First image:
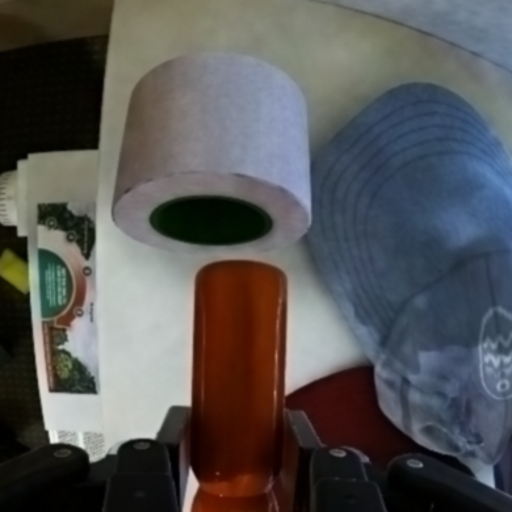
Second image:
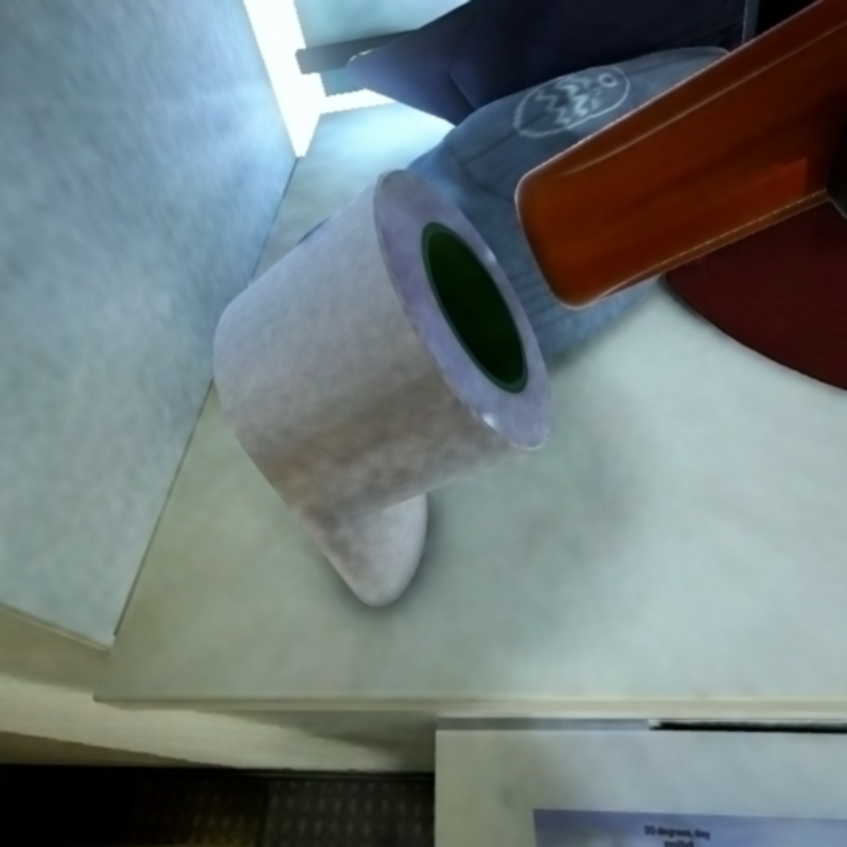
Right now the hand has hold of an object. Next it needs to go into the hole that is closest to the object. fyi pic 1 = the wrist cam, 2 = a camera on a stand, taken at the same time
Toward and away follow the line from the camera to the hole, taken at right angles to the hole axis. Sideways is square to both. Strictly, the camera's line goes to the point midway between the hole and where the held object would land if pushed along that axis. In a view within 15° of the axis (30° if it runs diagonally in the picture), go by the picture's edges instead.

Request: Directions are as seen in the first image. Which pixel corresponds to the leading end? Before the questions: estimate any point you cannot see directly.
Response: (241, 267)

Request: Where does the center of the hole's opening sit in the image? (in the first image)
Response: (210, 223)

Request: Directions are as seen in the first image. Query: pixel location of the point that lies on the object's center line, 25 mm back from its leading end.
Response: (239, 345)

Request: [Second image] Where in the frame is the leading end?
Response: (538, 251)

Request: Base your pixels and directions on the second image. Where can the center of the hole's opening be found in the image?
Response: (480, 307)

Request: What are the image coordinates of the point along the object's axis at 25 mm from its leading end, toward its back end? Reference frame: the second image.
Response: (661, 188)

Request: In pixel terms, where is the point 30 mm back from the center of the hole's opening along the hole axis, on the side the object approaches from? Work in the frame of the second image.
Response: (620, 225)

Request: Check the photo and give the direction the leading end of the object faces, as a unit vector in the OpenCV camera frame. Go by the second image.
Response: [-0.84, 0.34, 0.42]

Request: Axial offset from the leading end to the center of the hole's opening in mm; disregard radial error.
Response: 14 mm

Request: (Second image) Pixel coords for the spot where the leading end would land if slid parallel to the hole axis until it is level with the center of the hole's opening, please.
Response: (484, 284)

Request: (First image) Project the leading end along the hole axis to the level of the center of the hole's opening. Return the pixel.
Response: (242, 229)

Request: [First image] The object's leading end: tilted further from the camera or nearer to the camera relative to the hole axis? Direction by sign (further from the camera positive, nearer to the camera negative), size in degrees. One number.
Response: -6

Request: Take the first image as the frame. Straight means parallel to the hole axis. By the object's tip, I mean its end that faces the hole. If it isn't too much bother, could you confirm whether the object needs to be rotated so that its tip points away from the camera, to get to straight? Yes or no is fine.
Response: Yes

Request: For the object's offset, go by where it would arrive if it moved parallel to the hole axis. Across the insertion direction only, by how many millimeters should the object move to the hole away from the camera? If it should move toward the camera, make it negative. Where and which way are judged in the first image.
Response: -4 mm

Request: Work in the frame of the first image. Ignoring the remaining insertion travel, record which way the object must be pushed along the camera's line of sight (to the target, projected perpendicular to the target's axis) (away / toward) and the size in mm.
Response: Toward, 4 mm

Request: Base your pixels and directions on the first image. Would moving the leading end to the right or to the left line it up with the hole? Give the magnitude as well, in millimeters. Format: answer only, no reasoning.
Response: 10 mm left

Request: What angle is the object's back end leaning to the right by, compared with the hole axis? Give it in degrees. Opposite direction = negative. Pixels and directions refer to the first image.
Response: 1

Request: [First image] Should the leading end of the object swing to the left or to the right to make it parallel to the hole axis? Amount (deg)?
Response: 1 degree right

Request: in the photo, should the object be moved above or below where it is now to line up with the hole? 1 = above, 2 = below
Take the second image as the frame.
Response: 2

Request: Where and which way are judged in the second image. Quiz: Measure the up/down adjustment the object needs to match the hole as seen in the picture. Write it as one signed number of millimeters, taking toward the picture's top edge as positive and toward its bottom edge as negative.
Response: -4 mm

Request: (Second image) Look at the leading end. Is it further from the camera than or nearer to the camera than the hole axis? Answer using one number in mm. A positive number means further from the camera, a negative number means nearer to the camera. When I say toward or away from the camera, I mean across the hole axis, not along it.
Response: 10

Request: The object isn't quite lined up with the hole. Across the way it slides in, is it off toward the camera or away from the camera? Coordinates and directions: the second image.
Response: away
